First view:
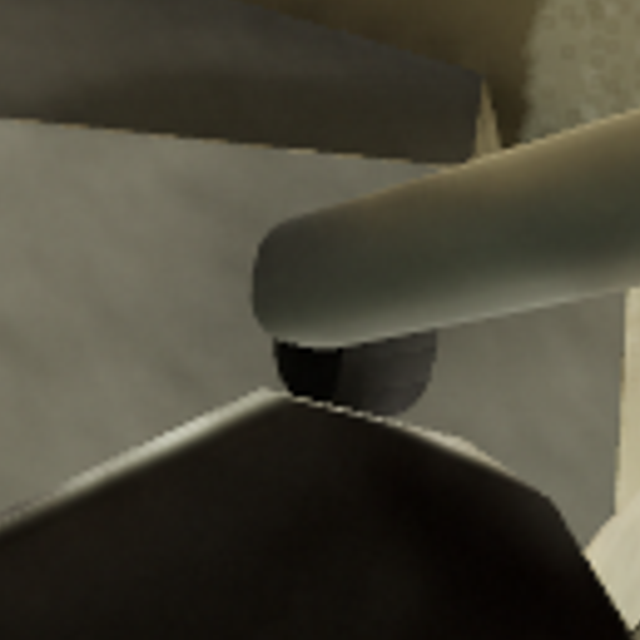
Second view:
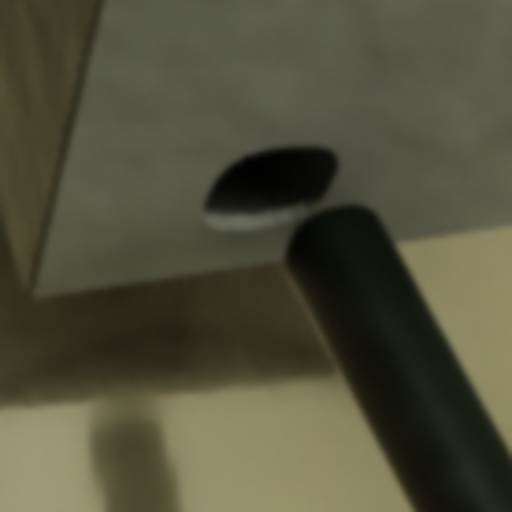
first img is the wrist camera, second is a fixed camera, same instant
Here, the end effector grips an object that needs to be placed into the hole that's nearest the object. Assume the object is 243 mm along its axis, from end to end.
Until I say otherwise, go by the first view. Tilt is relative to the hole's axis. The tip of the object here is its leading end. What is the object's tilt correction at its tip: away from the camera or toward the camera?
The tip needs 6° toward the camera.
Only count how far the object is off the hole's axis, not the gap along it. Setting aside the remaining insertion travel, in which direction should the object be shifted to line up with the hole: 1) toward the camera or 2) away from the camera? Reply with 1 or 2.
2
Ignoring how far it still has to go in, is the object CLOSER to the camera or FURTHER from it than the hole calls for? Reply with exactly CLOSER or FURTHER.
CLOSER
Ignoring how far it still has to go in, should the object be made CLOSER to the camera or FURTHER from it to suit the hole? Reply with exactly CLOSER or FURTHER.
FURTHER
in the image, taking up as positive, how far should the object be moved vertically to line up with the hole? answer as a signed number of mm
-3.3 mm
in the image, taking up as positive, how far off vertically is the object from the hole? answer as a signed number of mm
+3.3 mm
